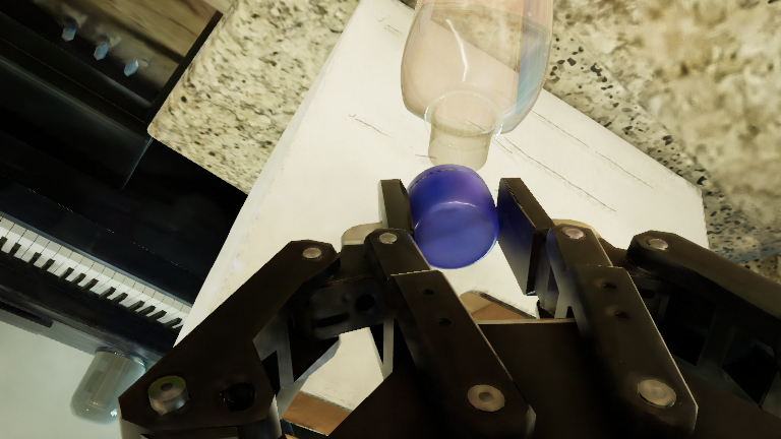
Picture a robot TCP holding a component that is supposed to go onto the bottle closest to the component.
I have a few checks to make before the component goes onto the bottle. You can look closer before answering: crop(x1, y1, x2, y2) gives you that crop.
crop(360, 80, 590, 310)
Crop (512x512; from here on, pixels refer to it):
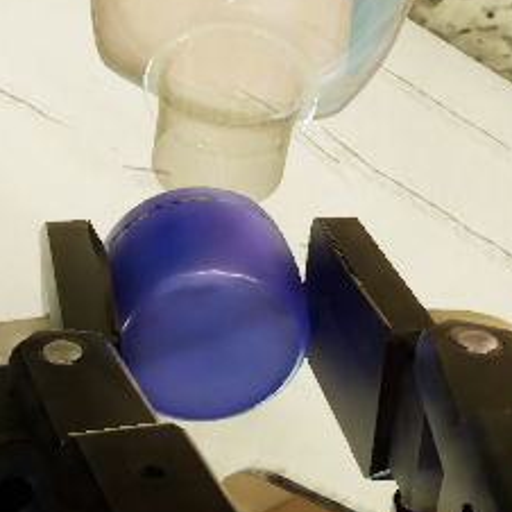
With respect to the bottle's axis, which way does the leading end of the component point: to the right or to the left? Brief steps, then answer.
Leading end at [189, 265]
20 mm back along its center line: [209, 345]
If it were straight, that would be at [171, 370]
The difference has a component of 33.0 px to the right
At about 6.96 px/mm, that's 33.0 / 6.96 = 4.7 mm
Its rear end leans asin(4.7 / 20) = 14° that way, so its leading end points to the left
Answer: Left
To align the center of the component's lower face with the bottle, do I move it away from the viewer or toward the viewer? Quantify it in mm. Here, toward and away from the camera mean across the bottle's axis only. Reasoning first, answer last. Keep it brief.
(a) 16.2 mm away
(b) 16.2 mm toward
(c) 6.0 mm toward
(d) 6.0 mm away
Leading end at [189, 265], bottle at [216, 167]
Gap along the axis ≈ 27.4 mm
Pushed straight on, it lands at [211, 141]
Its miss has a component of 24.5 px toward the viewer
Scale that way ≈ 4.1 px/mm
Offset = 24.5 / 4.1 = 6.0 mm
Answer: d
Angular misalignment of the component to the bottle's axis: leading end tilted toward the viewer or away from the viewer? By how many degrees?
Away, 18°
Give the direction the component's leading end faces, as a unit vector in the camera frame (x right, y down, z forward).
[-0.06, -0.60, 0.80]
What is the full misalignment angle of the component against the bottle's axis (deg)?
22°
